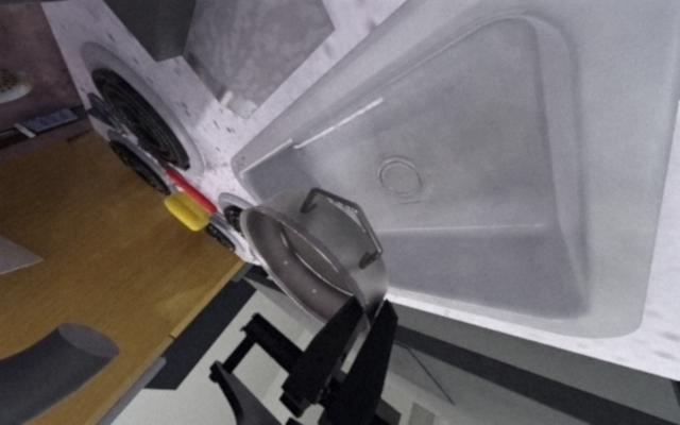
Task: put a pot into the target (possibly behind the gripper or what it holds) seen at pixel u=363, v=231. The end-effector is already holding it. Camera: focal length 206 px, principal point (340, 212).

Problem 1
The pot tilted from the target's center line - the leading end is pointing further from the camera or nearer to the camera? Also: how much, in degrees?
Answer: Further, 3.8°
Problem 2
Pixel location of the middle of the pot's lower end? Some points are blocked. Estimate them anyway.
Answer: (325, 248)
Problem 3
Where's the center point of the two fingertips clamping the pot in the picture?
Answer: (378, 303)
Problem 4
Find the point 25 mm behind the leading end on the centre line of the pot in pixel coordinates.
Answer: (299, 275)
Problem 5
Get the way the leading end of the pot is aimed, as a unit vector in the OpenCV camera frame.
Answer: [0.60, -0.55, 0.58]
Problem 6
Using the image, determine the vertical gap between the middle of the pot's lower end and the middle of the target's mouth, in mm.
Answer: 28.3 mm
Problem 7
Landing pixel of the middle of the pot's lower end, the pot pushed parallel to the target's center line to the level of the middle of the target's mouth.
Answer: (345, 219)
